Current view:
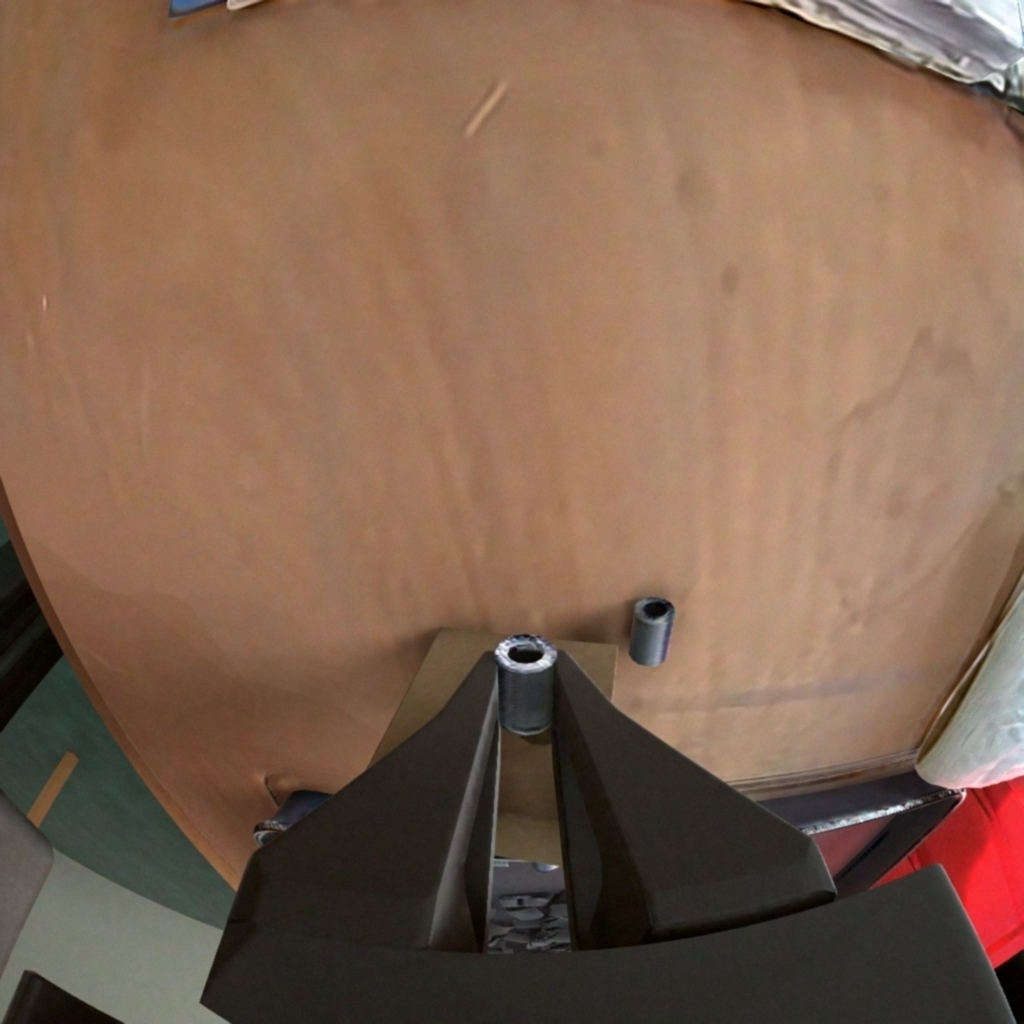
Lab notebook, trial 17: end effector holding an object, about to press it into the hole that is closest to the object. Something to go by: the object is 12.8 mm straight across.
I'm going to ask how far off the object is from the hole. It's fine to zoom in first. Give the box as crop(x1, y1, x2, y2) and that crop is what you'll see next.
crop(370, 620, 680, 930)
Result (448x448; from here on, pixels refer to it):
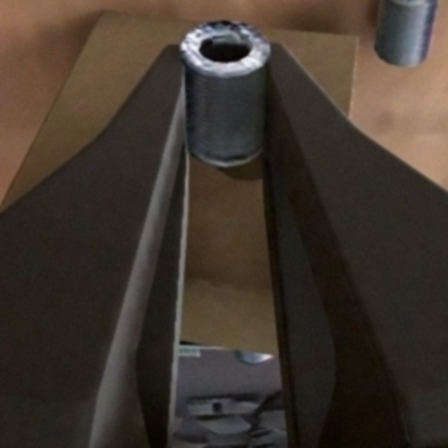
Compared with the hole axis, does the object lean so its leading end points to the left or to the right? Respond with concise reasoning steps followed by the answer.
Leading end at [224, 138]
10 mm back along its center line: [224, 91]
If it were straight, that would be at [222, 94]
The difference has a component of 2.5 px to the right
At about 6.94 px/mm, that's 2.5 / 6.94 = 0.4 mm
Its back end leans asin(0.4 / 10) = 2° that way, so its leading end points to the left
Answer: left
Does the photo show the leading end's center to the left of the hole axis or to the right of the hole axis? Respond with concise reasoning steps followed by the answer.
Leading end at [224, 138], hole at [249, 148]
Gap along the axis ≈ 16.1 mm
Pushed straight in, it lands at [228, 198]
Its miss has a component of 23.4 px to the left
Scale that way ≈ 5.82 px/mm
Offset = 23.4 / 5.82 = 4.0 mm
Answer: left
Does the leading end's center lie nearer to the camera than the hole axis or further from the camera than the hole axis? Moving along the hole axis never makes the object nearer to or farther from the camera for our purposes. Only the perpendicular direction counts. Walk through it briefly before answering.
Leading end at [224, 138], hole at [249, 148]
Gap along the axis ≈ 16.1 mm
Pushed straight in, it lands at [228, 198]
Its miss has a component of 49.4 px nearer to the camera
Scale that way ≈ 4.47 px/mm
Offset = 49.4 / 4.47 = 11.1 mm
Answer: nearer
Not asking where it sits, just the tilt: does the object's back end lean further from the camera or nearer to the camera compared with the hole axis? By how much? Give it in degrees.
4 degrees further
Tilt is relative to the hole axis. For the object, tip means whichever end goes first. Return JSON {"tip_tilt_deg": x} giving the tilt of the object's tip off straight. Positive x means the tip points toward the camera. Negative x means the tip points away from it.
{"tip_tilt_deg": 4}
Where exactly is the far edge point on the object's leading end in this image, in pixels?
[224, 110]
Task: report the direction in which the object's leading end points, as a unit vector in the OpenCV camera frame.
[0.02, 0.92, 0.39]
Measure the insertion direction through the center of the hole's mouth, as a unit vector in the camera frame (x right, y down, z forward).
[0.05, 0.89, 0.46]
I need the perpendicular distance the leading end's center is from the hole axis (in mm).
11.8
